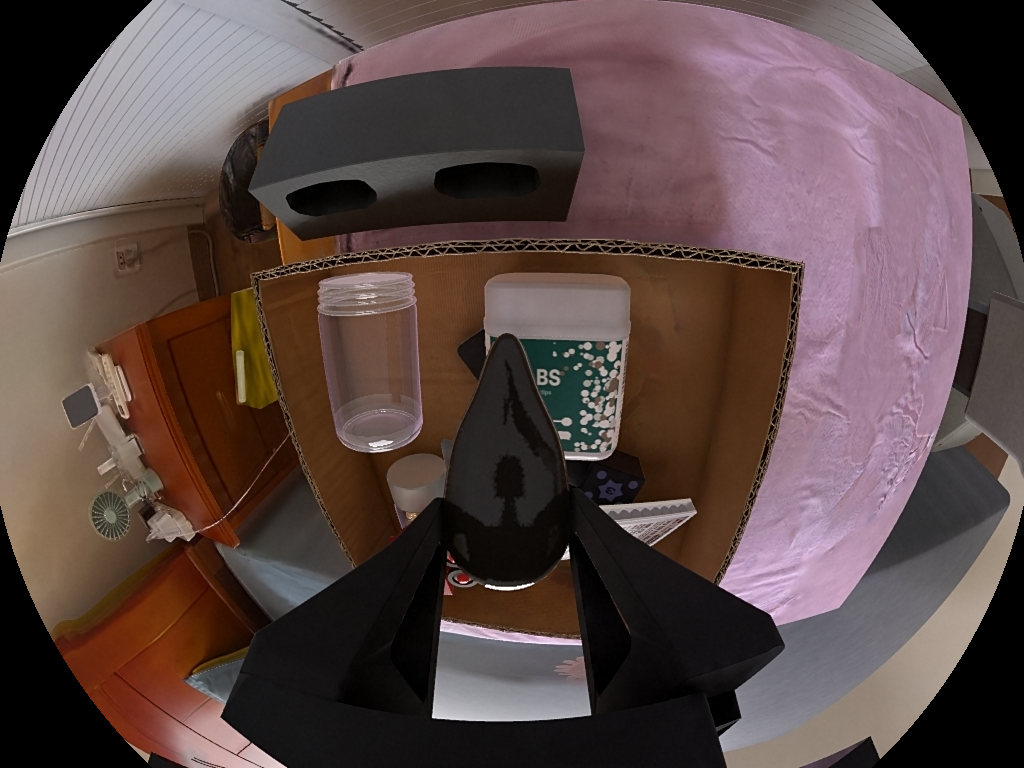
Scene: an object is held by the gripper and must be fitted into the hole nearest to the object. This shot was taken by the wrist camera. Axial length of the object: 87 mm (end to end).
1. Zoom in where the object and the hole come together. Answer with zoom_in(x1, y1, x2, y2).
zoom_in(260, 50, 870, 660)
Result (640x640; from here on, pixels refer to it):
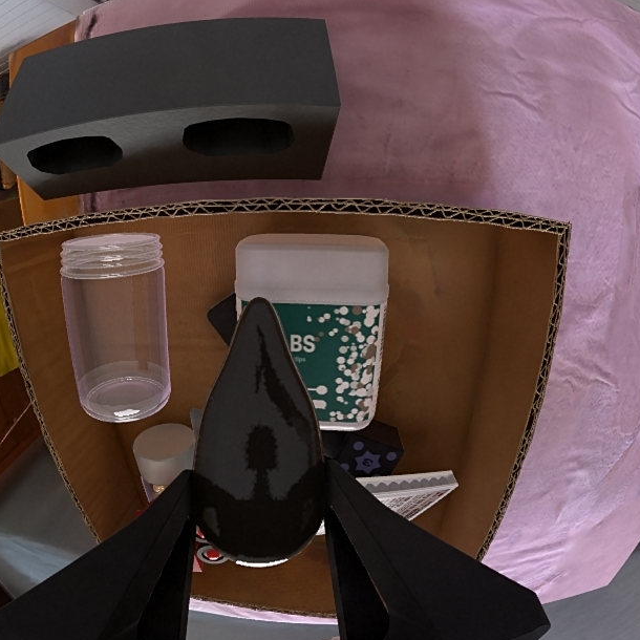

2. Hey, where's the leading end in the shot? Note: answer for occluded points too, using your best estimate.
(259, 298)

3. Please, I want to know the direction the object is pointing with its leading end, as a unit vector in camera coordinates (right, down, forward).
[0.00, -0.97, 0.22]

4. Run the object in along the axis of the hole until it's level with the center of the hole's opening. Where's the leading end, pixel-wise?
(257, 150)

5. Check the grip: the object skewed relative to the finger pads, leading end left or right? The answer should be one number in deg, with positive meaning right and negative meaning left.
0.8

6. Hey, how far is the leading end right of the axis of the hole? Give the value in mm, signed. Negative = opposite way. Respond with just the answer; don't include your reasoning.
7

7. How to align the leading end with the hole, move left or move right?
Left

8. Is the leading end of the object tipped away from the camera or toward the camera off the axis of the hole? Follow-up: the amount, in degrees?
Away, 6.5°

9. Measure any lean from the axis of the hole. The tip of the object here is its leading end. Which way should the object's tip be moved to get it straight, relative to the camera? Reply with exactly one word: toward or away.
toward

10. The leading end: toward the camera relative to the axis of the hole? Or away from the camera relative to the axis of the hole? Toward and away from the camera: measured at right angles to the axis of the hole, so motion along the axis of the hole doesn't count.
Away

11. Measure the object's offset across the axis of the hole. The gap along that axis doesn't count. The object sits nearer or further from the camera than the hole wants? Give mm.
Further, 8 mm.

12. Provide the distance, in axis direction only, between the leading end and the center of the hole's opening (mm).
60 mm

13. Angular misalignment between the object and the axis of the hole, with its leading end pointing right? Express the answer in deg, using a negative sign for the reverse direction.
1.1

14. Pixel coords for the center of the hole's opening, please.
(238, 137)
